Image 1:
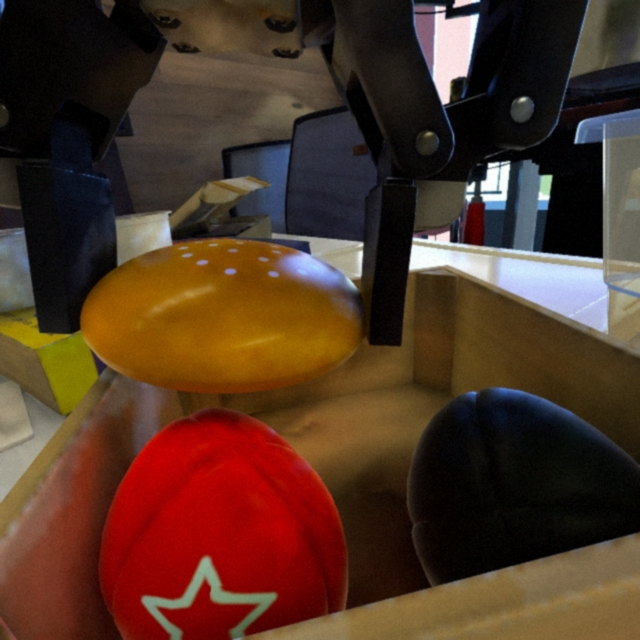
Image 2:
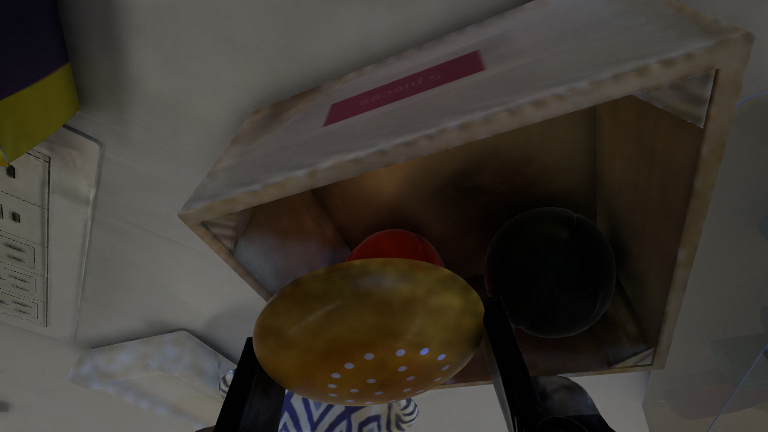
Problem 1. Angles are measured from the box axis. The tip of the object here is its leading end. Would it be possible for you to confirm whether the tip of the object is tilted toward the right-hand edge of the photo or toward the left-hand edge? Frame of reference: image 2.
It is tilted toward the left-hand edge.
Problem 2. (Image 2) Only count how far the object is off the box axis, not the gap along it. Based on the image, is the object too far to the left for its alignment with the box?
Yes
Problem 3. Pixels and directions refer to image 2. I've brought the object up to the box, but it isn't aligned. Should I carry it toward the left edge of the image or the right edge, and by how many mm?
The right edge, 30.1 mm
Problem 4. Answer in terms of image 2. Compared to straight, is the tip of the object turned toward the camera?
Yes
